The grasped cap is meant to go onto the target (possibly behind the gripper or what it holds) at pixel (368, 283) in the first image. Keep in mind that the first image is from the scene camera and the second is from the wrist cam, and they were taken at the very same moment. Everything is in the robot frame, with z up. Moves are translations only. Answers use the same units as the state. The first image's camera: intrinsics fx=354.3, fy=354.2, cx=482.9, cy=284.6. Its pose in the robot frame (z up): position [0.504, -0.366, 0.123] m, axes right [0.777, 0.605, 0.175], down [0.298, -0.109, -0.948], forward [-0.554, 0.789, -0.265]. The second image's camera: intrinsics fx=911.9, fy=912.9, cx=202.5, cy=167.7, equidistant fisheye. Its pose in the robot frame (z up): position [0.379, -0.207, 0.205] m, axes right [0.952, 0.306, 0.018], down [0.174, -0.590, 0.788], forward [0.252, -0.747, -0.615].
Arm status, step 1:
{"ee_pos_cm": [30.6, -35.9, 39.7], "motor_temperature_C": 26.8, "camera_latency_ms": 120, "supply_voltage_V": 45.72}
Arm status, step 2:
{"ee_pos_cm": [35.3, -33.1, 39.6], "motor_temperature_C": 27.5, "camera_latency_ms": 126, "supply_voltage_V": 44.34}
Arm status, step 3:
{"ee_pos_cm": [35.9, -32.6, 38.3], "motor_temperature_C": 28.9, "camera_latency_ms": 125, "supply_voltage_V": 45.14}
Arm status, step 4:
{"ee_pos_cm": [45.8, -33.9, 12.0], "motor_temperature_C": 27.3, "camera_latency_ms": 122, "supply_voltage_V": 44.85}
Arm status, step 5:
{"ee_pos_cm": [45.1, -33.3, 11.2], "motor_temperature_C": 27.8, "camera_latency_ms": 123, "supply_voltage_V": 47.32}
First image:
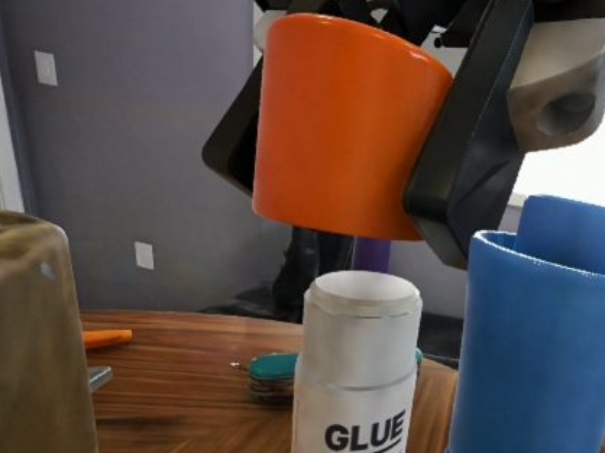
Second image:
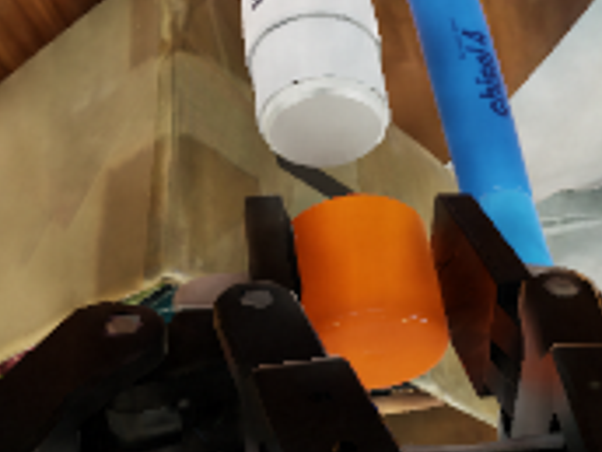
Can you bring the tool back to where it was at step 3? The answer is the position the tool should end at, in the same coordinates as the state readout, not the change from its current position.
[35.9, -32.6, 38.3]
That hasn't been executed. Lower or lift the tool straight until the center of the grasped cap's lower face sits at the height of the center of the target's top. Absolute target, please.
[45.1, -33.3, 9.7]
